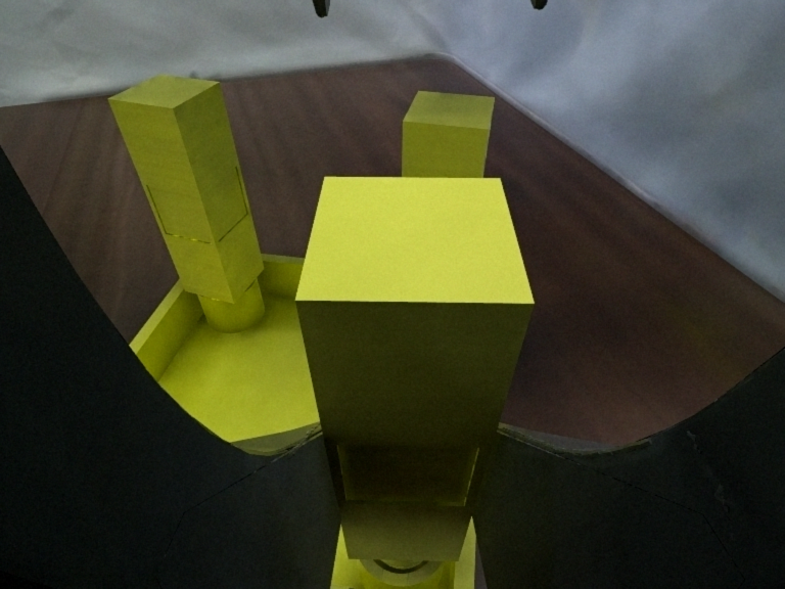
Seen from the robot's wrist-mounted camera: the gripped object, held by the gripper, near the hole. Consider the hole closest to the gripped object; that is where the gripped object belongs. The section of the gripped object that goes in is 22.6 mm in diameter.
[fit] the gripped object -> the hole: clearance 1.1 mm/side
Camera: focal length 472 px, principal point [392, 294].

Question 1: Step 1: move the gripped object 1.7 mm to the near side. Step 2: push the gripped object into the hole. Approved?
Not yet. That move goes the wrong way. Move the gripped object 1.7 mm to the far side. Then guide it straight in.
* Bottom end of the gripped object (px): [402, 535]
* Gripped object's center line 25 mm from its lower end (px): [403, 504]
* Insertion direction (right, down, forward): [0.00, 0.73, 0.68]
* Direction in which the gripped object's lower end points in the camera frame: [0.00, 0.72, 0.70]
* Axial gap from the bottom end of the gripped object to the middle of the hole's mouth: 2.6 mm
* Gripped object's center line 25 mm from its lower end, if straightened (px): [404, 502]
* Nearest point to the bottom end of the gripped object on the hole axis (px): [401, 529]
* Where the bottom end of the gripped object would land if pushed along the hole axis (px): [402, 538]
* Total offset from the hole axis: 1.8 mm
